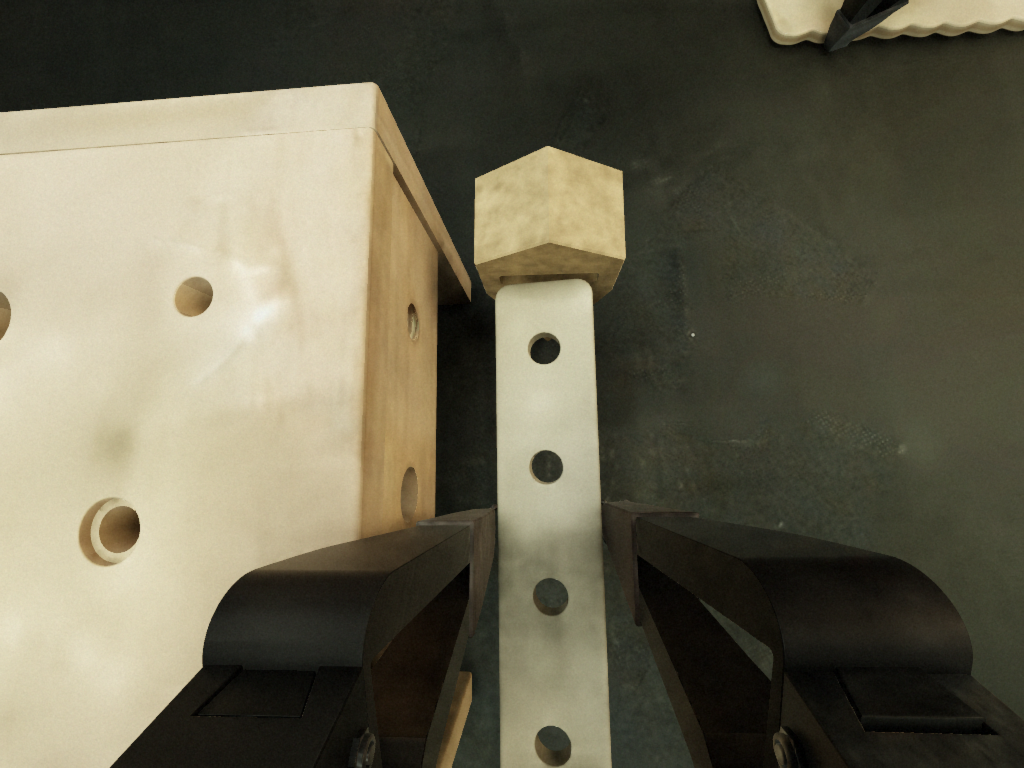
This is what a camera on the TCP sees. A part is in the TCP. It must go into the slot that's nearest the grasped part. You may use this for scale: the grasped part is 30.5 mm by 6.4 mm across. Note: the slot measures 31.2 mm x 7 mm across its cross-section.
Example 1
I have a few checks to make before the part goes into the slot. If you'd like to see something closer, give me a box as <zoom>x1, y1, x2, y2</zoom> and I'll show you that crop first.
<zoom>290, 150, 820, 680</zoom>
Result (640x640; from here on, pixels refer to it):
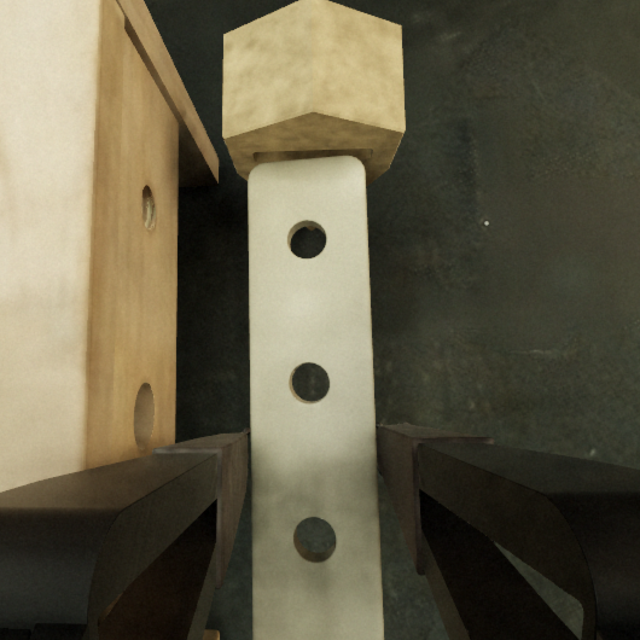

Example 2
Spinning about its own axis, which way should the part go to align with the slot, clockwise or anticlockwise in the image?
It should go clockwise.

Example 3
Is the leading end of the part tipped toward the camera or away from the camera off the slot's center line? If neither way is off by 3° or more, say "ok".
ok

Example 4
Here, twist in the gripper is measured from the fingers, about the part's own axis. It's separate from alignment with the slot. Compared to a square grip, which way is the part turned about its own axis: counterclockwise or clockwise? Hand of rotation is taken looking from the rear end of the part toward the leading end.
Counterclockwise

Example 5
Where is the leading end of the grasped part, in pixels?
[306, 161]

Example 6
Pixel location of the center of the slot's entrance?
[312, 155]

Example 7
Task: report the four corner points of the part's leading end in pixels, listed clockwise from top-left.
[253, 160], [359, 152], [358, 162], [257, 169]

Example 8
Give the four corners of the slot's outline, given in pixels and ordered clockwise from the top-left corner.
[252, 152], [373, 148], [370, 158], [254, 162]

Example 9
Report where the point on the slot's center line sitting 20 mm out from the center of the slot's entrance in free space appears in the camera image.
[313, 229]

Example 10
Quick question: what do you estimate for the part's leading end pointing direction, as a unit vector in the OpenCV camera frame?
[-0.01, -0.99, 0.14]

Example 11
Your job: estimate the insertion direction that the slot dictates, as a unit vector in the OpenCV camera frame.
[0.00, -0.99, 0.14]

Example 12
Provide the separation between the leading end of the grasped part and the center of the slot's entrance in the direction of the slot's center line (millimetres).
1

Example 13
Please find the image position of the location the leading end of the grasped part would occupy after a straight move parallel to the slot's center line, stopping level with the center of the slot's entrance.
[306, 156]
